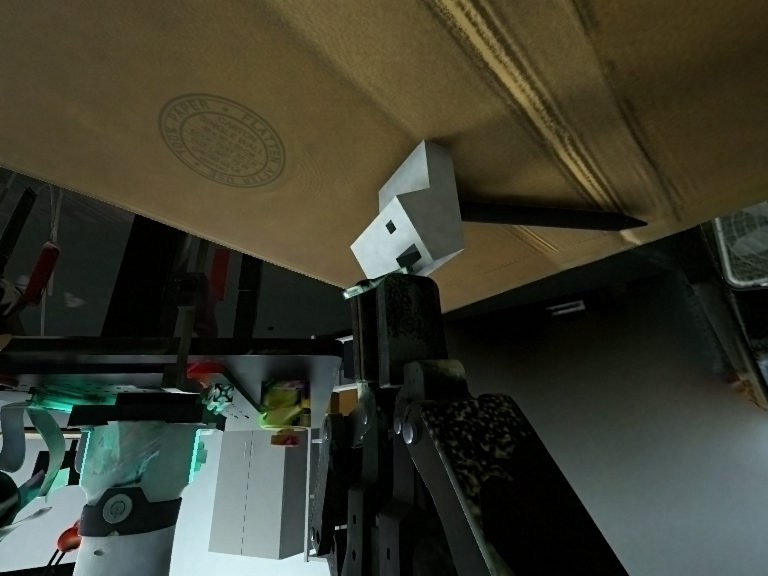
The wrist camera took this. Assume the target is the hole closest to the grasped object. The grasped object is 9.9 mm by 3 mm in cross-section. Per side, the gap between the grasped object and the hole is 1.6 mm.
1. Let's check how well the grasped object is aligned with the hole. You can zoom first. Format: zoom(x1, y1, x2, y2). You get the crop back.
zoom(310, 190, 450, 330)
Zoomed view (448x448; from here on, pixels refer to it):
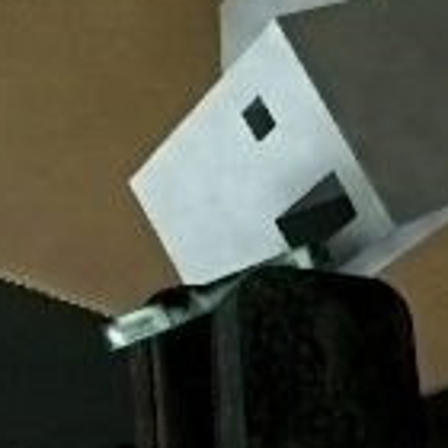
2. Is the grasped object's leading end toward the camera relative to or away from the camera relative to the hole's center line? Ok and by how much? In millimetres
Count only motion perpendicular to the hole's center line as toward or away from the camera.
0 mm
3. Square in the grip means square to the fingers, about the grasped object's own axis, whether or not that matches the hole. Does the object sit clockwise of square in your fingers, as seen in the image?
Yes
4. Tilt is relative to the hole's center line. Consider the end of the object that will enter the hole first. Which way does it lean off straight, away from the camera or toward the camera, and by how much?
Toward the camera, 6°
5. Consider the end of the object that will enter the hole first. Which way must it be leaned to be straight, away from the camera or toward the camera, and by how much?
Away from the camera, 6°
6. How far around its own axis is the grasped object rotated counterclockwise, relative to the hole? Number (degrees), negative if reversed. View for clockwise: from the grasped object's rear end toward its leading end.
-11
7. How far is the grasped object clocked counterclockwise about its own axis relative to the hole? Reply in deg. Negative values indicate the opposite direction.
-11
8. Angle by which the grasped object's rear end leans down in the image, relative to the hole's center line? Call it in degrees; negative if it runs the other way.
0
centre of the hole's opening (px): (315,217)
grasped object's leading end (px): (305,258)
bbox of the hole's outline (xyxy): [274, 169, 359, 263]
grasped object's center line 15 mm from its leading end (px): (202,300)
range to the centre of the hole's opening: 14.1 cm
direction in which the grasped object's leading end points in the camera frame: [0.78, -0.33, 0.53]
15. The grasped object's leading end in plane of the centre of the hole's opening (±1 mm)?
no
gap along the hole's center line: 4 mm
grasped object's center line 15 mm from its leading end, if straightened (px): (210,297)
